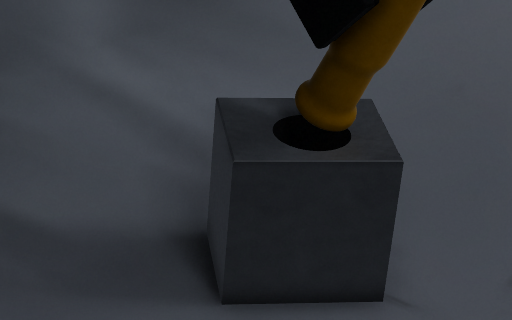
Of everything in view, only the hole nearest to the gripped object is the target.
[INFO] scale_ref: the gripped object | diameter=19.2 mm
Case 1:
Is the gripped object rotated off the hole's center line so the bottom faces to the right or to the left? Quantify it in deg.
Left, 19°

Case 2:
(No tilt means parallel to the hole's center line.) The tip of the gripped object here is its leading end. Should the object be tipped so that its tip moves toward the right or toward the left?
Its tip should move toward the right.

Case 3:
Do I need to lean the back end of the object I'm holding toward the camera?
No.

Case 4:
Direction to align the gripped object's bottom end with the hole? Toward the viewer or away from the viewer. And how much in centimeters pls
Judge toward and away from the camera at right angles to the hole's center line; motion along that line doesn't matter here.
Toward, 0.62 cm

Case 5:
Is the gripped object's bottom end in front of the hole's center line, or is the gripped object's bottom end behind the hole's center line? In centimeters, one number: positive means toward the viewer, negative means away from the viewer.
-0.62
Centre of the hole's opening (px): [311, 132]
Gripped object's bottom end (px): [322, 110]
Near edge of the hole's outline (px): [309, 150]
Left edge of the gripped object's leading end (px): [293, 98]
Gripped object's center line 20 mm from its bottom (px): [350, 62]
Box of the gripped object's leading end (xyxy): [293, 86, 352, 133]
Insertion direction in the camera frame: [-0.08, 0.88, 0.47]
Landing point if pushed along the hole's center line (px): [321, 124]
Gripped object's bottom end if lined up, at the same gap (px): [313, 118]
